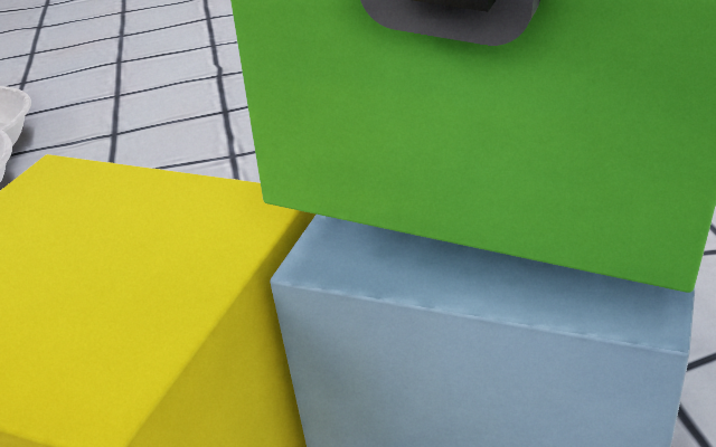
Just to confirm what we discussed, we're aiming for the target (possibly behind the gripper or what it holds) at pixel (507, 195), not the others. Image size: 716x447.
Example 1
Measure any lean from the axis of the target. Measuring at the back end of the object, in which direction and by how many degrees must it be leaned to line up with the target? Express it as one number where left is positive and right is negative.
+3°

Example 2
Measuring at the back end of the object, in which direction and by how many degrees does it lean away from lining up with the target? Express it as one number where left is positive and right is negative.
-3°

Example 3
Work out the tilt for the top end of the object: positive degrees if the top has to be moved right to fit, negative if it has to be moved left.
-3°

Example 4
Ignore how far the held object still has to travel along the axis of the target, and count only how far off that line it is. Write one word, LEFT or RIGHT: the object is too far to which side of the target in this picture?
RIGHT

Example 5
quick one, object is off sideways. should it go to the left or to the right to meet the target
to the left

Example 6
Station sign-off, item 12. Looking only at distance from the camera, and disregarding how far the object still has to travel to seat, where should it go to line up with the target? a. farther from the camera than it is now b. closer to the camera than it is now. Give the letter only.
b
